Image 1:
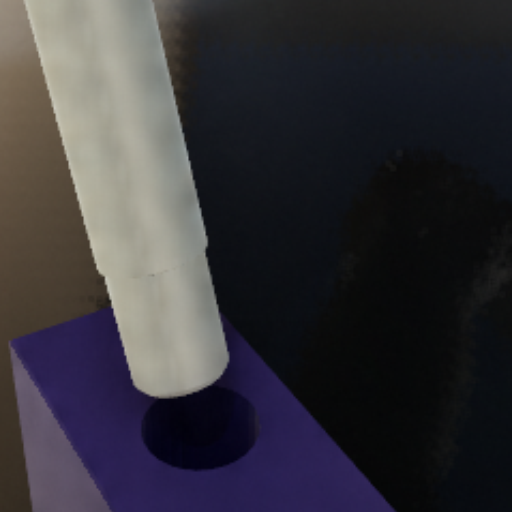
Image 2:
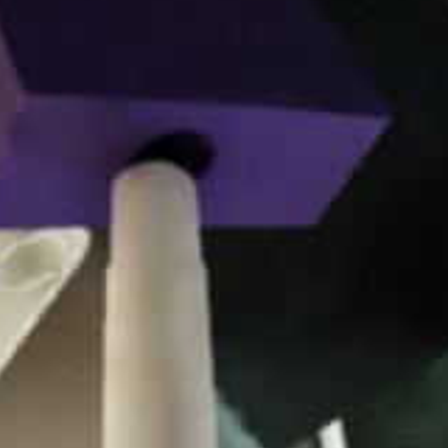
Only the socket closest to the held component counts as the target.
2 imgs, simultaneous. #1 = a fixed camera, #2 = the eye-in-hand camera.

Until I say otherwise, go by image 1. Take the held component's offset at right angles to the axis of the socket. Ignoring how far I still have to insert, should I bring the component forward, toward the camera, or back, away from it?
I should bring it forward.

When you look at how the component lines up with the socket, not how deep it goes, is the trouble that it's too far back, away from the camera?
Yes

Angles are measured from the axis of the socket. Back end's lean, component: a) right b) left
b

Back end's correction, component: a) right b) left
a

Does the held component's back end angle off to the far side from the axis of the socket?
Yes

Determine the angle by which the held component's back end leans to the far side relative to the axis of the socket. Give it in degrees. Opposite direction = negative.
+15

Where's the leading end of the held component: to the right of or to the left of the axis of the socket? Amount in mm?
2.2 mm left

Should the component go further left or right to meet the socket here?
right
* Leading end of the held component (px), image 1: (182, 375)
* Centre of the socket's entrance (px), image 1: (200, 425)
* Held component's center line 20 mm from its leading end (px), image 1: (147, 234)
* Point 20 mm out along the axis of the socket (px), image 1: (198, 304)
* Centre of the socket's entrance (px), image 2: (170, 164)
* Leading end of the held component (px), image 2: (153, 186)
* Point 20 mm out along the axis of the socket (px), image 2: (216, 261)
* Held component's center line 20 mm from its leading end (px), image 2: (156, 289)
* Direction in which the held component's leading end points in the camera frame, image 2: [-0.02, -0.86, 0.52]
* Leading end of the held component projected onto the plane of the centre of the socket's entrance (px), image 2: (143, 164)
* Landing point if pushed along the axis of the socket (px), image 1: (183, 403)

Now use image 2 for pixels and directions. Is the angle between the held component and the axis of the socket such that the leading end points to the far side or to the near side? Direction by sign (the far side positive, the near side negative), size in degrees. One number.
+9

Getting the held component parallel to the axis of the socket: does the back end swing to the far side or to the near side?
Far side

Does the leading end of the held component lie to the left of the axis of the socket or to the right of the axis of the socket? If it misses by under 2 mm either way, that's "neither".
Left

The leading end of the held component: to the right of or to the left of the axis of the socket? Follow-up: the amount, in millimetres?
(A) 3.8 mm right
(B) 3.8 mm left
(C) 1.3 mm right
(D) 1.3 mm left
B

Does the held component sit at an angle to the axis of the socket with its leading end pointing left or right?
Right
